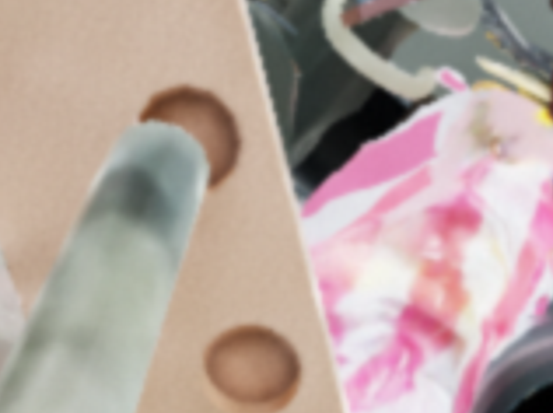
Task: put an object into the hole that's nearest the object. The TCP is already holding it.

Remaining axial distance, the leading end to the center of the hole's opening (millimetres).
Hard to tell when looking along the axis: about 17 to 48 mm. A look from the side would help.
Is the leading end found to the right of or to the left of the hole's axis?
Left
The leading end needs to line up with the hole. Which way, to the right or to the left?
Right
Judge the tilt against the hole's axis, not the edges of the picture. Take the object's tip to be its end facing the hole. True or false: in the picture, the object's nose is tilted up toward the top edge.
True
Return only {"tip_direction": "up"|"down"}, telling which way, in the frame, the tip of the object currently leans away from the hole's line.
{"tip_direction": "up"}
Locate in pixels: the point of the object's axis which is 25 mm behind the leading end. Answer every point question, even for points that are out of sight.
[136, 218]
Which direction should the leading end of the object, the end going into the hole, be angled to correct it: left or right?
left
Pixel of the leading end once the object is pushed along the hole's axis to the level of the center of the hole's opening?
[175, 146]
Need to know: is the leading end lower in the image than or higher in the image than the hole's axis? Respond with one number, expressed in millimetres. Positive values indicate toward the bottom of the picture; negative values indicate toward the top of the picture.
0.9
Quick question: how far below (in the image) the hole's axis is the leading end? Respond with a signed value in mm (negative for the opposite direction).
0.9
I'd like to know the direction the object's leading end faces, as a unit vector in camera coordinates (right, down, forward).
[0.26, -0.71, 0.66]
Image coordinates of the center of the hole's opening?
[184, 143]
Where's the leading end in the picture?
[160, 163]
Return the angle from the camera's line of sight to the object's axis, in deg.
36°
